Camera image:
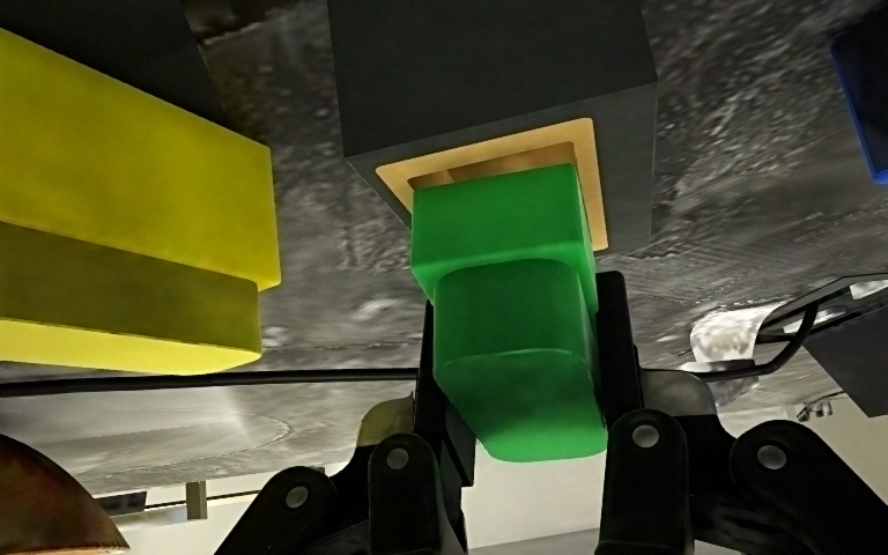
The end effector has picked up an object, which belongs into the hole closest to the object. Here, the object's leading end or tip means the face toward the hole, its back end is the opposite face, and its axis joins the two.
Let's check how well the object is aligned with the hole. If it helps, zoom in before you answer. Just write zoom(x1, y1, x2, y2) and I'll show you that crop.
zoom(310, 90, 740, 520)
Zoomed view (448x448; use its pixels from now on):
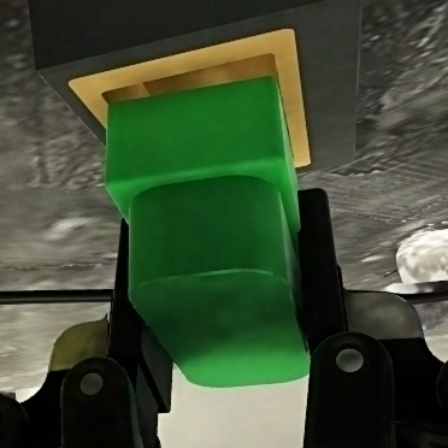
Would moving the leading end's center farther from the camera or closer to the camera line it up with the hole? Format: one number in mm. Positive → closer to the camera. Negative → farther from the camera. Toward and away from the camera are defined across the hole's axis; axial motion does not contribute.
0
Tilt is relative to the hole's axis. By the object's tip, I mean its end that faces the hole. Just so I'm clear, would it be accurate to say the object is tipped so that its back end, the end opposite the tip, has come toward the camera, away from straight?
Yes
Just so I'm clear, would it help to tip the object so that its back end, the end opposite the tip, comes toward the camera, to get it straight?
No
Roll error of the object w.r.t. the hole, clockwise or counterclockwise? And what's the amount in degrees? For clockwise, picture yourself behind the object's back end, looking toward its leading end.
Counterclockwise, 0.7°
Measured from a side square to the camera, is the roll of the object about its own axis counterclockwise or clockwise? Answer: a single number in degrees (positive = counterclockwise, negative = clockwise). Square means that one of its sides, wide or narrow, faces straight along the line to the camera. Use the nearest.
8.8
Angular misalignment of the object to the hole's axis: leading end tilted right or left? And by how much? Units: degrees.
Right, 5.6°
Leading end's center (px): (220, 178)
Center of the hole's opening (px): (211, 131)
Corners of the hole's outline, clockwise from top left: (99, 92), (273, 51), (294, 158), (169, 184)
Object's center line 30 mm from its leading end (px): (228, 310)
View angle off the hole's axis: 69.5°
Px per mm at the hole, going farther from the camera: 1.6
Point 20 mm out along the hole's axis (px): (227, 219)
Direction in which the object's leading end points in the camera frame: [0.00, -0.86, 0.52]
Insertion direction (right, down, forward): [-0.14, -0.95, 0.29]
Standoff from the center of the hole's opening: 11 mm
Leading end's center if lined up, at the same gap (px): (220, 179)
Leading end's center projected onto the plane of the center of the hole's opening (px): (212, 130)
